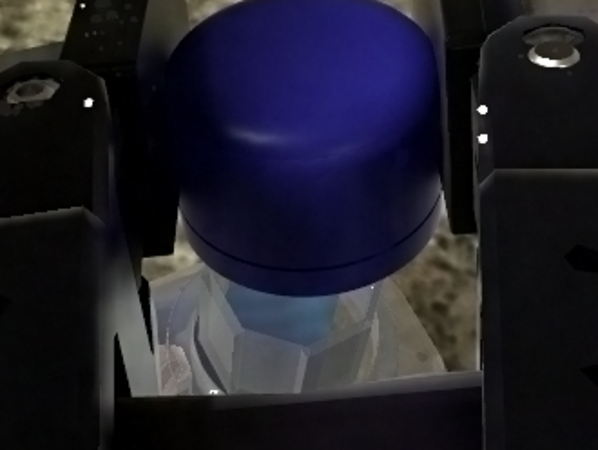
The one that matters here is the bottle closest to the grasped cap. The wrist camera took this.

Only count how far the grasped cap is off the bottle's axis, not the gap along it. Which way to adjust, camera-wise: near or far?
Far.

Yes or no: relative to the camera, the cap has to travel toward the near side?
No

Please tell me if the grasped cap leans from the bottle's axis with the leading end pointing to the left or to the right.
Right

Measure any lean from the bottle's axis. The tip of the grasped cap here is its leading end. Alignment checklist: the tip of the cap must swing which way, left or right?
left

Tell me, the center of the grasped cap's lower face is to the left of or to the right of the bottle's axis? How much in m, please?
Right, 0.0004 m

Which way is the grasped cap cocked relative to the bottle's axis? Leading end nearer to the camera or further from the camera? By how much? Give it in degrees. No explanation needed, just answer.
Nearer, 13 degrees

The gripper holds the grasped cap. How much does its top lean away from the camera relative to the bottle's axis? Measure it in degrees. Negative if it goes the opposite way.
13
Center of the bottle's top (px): (295, 270)
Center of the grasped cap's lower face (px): (311, 201)
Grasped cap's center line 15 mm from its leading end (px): (302, 95)
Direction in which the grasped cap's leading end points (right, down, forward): [0.06, 0.79, 0.61]
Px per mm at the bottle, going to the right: 7.9
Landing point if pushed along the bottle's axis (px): (296, 285)
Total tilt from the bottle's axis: 17 degrees
